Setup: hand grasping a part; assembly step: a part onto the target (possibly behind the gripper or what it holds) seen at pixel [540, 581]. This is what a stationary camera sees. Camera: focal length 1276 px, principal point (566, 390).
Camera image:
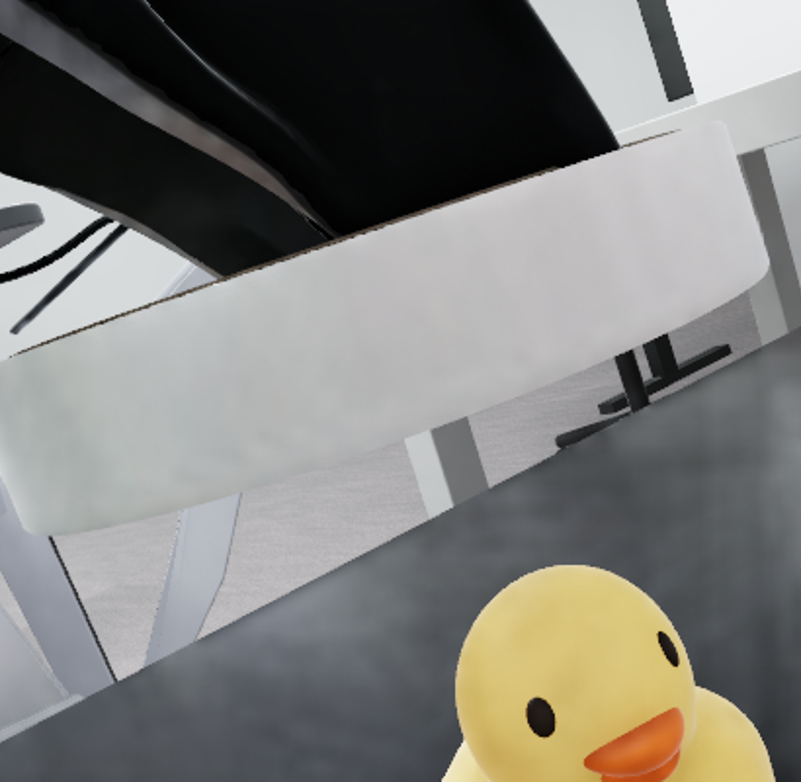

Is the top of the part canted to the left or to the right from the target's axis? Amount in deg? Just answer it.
1 degree left
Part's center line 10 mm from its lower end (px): (380, 309)
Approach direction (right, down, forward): [0.31, 0.94, 0.15]
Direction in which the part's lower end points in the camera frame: [0.32, 0.93, 0.15]

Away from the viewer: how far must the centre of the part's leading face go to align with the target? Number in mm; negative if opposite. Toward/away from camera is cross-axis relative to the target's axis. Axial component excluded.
-8.0

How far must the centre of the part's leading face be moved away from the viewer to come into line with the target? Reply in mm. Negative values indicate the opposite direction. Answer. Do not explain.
-8.0
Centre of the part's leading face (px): (410, 389)
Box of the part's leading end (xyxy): [28, 264, 772, 546]
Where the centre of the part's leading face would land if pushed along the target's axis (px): (478, 584)

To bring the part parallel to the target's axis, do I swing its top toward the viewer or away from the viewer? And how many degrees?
0 degrees

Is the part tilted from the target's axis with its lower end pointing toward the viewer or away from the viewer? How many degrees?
0 degrees
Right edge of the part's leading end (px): (758, 264)
